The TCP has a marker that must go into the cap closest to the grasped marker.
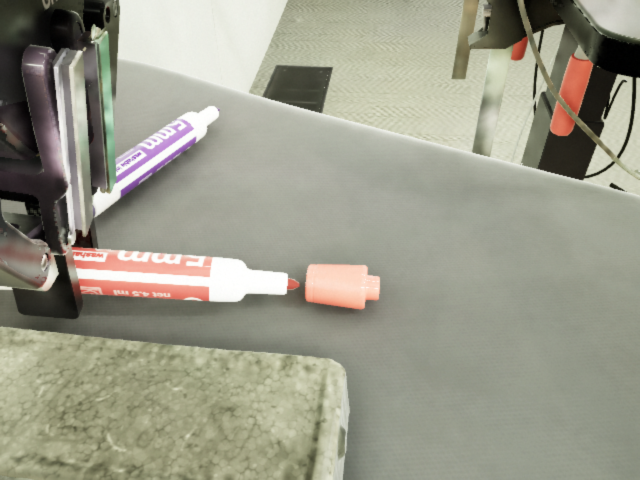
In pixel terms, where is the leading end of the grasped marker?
[299, 284]

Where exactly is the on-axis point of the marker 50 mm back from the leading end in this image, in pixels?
[172, 276]

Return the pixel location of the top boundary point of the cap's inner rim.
[309, 266]

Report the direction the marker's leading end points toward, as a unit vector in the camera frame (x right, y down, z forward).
[0.99, 0.07, 0.12]

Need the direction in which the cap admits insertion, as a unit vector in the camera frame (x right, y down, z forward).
[0.99, 0.07, -0.09]

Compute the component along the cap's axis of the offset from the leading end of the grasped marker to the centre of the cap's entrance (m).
0.0027 m

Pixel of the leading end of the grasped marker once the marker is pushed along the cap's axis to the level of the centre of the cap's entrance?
[305, 285]

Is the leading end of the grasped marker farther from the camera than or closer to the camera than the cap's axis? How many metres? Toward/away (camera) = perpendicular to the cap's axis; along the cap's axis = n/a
Unclear from this view: probably between 0.0130 m closer and 0.0030 m farther. I'd look again from closer, or from another side.

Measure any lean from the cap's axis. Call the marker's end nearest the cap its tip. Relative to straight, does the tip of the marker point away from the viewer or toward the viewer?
away

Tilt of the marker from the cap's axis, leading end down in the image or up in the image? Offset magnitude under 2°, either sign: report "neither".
neither

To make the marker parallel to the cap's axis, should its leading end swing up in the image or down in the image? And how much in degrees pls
Down, 1°

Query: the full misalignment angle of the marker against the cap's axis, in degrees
12°
